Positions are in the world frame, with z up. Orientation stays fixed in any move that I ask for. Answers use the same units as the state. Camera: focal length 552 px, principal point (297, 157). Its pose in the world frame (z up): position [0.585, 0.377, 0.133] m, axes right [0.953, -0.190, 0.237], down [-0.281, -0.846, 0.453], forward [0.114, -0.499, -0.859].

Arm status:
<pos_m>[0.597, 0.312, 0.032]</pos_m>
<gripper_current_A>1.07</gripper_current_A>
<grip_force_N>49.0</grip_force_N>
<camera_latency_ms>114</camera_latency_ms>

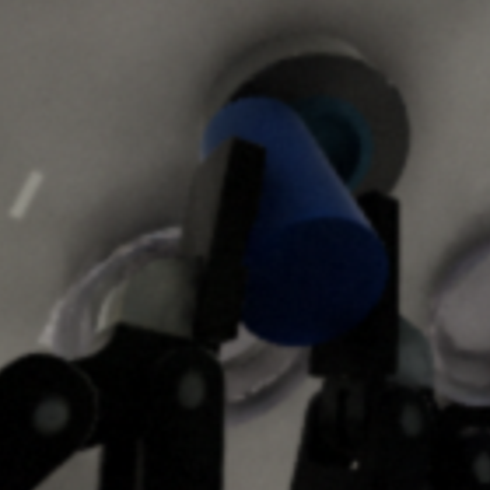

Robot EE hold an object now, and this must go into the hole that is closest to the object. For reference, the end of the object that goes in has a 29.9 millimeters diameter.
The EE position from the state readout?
[0.597, 0.312, 0.032]
